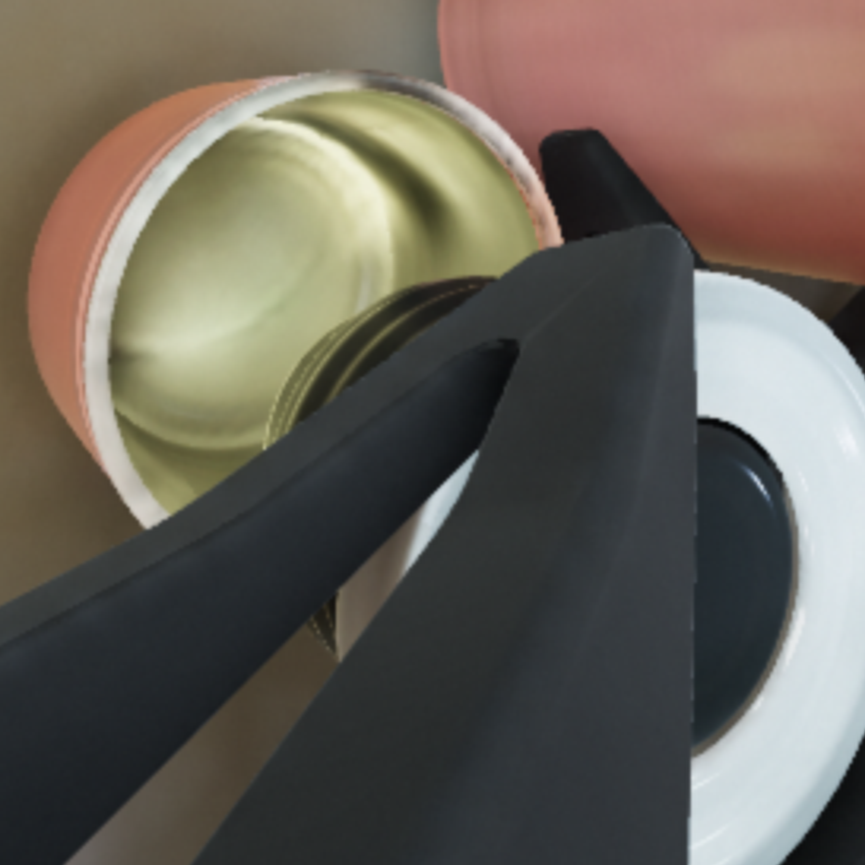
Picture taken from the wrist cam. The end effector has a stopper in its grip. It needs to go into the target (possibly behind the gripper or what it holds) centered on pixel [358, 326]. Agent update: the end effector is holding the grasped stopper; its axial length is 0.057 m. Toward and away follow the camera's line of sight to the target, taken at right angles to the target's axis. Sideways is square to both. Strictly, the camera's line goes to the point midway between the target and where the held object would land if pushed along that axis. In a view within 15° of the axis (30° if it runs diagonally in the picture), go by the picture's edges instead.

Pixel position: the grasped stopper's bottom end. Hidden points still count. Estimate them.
[390, 435]

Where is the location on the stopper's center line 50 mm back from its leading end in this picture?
[645, 571]

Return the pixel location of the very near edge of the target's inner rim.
[147, 218]

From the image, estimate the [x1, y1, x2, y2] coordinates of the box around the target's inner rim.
[108, 88, 555, 571]

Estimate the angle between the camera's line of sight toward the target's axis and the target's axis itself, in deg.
26°

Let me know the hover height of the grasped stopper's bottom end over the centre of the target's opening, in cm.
0.47 cm

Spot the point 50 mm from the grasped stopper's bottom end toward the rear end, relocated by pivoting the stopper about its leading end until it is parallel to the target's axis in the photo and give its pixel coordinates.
[648, 581]

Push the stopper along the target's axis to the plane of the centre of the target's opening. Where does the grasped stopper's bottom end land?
[374, 426]

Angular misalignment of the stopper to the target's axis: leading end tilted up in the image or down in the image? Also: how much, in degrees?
down, 1°

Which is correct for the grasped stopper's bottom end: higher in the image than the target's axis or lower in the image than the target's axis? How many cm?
lower, 0.98 cm

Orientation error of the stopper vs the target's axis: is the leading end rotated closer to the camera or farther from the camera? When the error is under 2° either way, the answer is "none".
none

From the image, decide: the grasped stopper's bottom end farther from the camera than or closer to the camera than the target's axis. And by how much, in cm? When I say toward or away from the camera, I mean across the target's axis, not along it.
farther, 0.83 cm

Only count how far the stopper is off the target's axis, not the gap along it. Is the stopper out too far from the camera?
Yes
